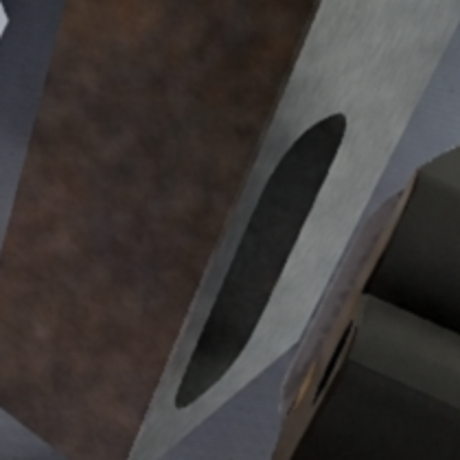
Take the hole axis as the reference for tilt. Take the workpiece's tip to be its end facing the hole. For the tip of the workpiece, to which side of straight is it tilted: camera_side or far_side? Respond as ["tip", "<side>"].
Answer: ["tip", "far_side"]
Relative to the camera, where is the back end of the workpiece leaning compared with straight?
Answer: Toward the camera
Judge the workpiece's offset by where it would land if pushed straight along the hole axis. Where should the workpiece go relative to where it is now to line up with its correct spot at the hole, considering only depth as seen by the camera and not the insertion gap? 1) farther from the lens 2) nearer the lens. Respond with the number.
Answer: 1
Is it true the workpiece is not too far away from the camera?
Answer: Yes
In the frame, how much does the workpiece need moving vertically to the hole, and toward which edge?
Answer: 3.4 mm, toward the bottom edge
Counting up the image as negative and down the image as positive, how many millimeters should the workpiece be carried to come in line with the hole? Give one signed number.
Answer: +3.4 mm
